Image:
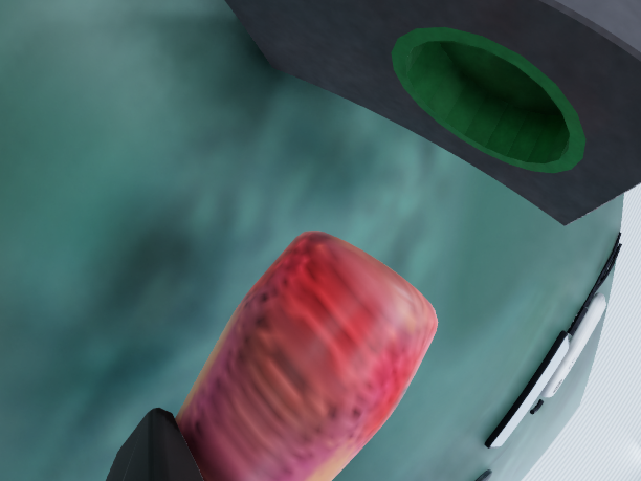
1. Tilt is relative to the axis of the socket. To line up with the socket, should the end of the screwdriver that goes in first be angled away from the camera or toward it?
toward
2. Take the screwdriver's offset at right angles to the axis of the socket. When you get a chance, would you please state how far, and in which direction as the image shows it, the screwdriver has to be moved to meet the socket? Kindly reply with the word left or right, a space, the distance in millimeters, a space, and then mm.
right 1.9 mm
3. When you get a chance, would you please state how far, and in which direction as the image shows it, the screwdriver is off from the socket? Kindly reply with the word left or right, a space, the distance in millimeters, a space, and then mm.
left 1.9 mm
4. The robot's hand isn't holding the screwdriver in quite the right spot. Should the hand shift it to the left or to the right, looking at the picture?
It should shift it to the right.
